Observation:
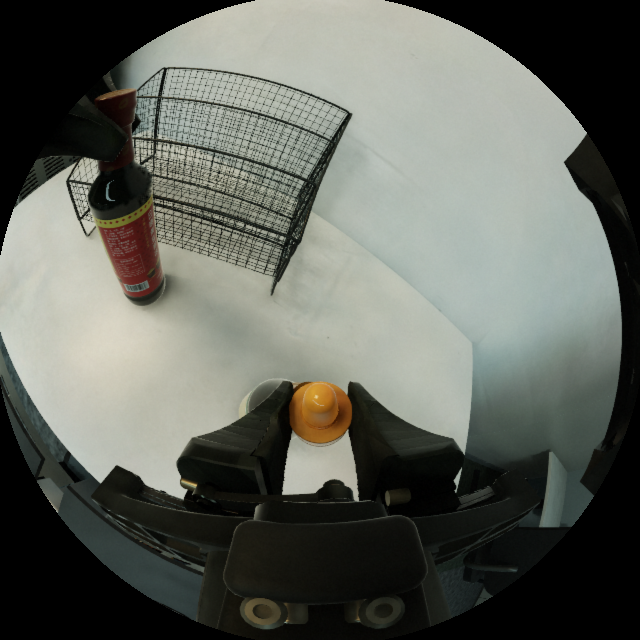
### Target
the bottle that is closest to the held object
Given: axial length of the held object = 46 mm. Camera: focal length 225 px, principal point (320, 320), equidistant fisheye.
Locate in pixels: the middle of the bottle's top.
(310, 402)
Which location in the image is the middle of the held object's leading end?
(320, 418)
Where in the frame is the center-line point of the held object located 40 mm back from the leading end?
(319, 399)
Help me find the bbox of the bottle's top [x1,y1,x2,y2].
[289, 381, 329, 423]
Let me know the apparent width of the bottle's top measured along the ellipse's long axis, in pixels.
42 px
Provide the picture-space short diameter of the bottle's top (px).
39 px
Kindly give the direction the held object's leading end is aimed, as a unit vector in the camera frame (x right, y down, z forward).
[0.00, 0.58, 0.82]
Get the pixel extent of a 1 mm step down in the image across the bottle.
1.7
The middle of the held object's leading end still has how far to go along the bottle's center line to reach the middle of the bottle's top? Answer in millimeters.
12 mm
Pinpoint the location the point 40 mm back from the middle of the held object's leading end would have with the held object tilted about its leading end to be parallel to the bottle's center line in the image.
(365, 412)
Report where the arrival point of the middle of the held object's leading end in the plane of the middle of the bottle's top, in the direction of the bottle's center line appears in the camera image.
(311, 419)
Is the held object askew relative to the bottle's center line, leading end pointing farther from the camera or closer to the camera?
Farther
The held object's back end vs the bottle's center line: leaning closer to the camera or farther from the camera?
Closer
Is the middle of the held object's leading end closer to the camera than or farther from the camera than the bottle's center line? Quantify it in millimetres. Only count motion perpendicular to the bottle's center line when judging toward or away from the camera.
Closer, 1 mm
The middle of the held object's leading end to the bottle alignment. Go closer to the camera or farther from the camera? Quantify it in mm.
Farther, 1 mm
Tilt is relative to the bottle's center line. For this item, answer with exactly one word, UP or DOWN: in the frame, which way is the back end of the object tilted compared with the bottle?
UP
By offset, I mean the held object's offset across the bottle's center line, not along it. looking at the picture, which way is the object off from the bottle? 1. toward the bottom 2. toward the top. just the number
1
